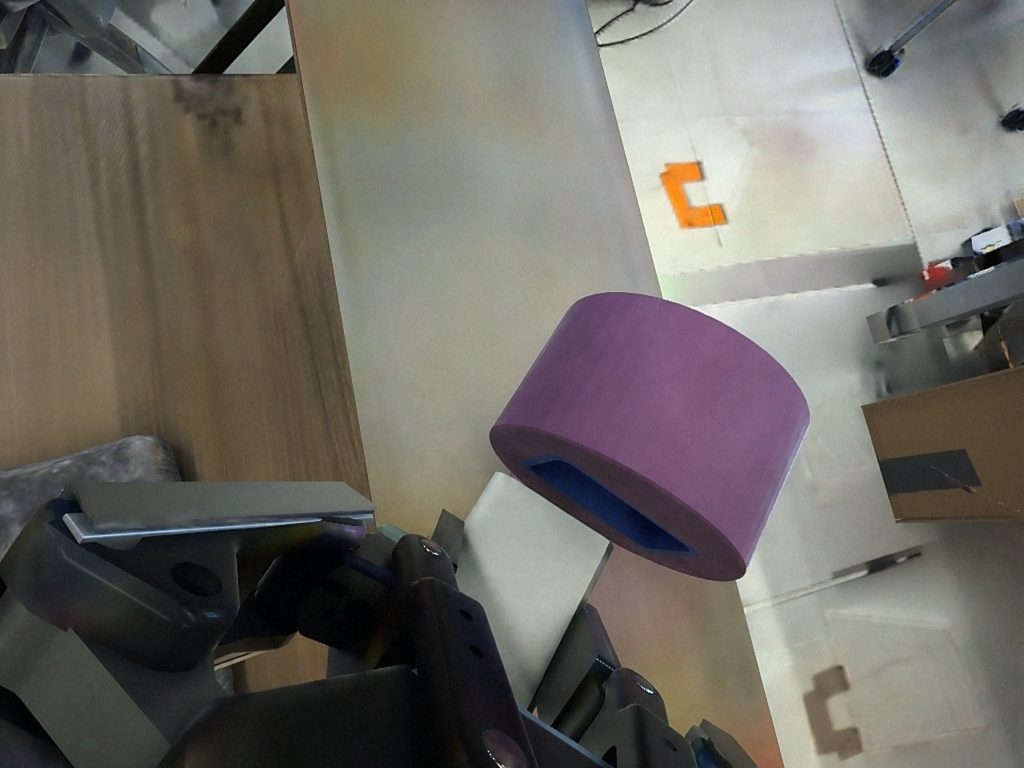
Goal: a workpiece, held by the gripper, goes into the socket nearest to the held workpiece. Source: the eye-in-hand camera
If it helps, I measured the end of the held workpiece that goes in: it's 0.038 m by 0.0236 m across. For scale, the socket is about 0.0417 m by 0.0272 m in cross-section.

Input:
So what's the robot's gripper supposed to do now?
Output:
Tilt the workpiece's rear end 3° further from the camera, pivoting on its leading end. Roll it 12° clockwise, as seen from its rear end. Move the workpiece 13 mm to the right and 13 mm nearer to the camera. Then push it straight in.
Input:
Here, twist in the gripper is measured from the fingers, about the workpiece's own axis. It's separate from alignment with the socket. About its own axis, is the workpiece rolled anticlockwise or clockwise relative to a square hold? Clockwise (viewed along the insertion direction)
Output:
anticlockwise
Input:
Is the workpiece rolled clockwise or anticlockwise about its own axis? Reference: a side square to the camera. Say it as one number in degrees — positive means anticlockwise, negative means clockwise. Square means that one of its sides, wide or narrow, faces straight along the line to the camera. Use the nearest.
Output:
-5
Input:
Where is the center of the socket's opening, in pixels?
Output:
(606, 507)
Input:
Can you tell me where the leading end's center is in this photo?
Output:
(549, 512)
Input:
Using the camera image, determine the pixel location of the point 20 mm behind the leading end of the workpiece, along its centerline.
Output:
(513, 576)
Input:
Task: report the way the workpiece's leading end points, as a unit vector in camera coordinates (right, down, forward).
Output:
[0.50, -0.78, 0.38]
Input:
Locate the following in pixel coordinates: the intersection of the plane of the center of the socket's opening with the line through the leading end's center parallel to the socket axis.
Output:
(560, 493)
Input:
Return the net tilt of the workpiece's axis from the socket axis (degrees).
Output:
3
